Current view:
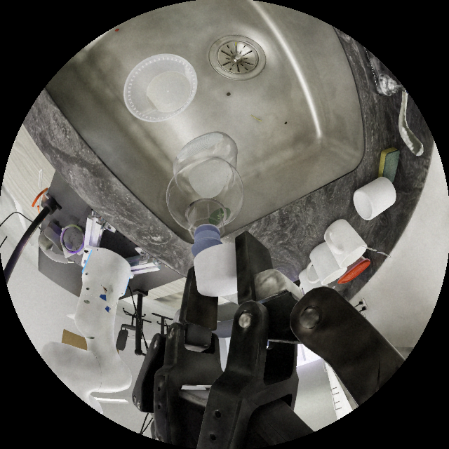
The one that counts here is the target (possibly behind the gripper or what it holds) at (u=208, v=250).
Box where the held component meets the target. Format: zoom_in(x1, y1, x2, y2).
zoom_in(160, 200, 270, 310)
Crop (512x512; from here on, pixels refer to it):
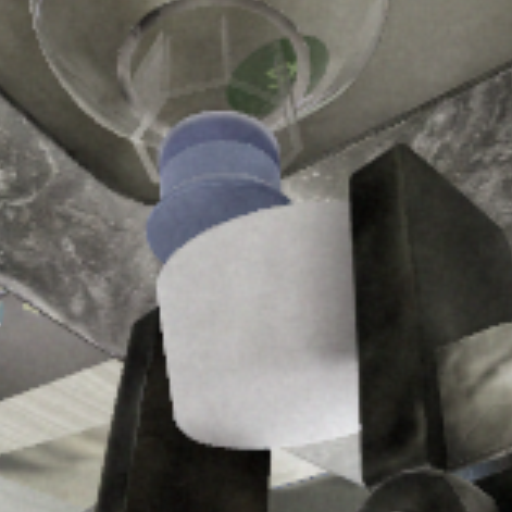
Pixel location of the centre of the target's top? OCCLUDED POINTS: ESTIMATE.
[224, 236]
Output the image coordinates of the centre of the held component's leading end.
[288, 274]
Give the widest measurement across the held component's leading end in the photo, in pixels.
262 px
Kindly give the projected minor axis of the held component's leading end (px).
120 px
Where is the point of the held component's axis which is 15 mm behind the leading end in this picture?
[313, 388]
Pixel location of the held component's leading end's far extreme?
[288, 325]
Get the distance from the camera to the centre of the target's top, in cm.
9.6 cm
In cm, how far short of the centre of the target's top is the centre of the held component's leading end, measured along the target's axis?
0.88 cm
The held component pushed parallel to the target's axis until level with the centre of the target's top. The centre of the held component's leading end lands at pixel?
[280, 219]
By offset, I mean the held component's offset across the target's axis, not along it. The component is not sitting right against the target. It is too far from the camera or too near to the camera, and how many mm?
Too near to the camera, by 2.5 mm.
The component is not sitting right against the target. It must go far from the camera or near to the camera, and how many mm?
Far from the camera, by 2.5 mm.
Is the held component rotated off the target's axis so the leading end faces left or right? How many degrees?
left, 4.1°
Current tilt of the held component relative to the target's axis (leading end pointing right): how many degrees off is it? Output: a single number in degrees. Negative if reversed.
-4.1
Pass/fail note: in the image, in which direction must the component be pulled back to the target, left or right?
Left
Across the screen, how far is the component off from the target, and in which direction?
7.6 mm to the right
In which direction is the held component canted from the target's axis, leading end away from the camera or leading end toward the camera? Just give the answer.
toward
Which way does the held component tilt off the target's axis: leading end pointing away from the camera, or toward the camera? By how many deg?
toward, 7.6°
